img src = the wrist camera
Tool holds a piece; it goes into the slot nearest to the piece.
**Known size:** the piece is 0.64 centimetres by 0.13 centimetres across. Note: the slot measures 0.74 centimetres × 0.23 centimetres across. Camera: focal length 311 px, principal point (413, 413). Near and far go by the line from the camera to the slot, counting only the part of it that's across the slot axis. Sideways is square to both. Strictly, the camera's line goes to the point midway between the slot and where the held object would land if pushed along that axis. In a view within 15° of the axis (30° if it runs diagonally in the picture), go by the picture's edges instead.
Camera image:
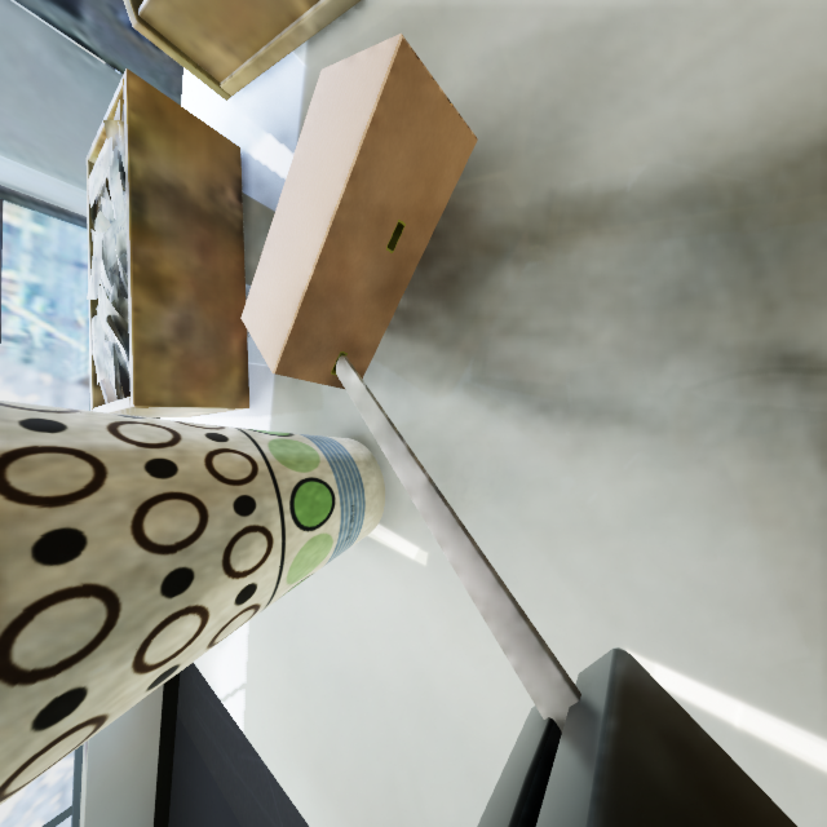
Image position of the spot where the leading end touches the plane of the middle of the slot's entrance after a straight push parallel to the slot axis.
(331, 352)
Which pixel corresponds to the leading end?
(339, 361)
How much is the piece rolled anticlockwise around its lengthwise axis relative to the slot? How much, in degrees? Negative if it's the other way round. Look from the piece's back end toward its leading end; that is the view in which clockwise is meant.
5
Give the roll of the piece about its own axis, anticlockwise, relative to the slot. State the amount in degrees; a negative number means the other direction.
5
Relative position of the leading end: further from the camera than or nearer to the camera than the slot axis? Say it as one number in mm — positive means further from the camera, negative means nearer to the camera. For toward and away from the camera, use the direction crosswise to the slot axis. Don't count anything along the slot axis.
-4.9
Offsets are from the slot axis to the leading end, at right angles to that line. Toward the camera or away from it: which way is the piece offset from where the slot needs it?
Toward
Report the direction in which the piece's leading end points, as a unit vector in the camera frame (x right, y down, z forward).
[-0.47, -0.59, 0.66]
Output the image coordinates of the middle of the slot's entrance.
(338, 363)
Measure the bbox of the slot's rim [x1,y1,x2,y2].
[331, 352, 346, 374]
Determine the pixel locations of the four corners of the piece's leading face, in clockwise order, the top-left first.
(340, 353), (344, 354), (338, 369), (334, 369)
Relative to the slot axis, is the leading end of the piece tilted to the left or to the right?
right
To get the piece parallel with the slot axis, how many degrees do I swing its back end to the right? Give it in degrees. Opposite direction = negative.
5
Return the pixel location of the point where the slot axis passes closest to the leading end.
(346, 372)
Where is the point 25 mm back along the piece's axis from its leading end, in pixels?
(369, 408)
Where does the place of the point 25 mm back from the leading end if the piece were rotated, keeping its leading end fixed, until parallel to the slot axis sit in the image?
(378, 404)
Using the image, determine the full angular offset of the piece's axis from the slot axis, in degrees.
6
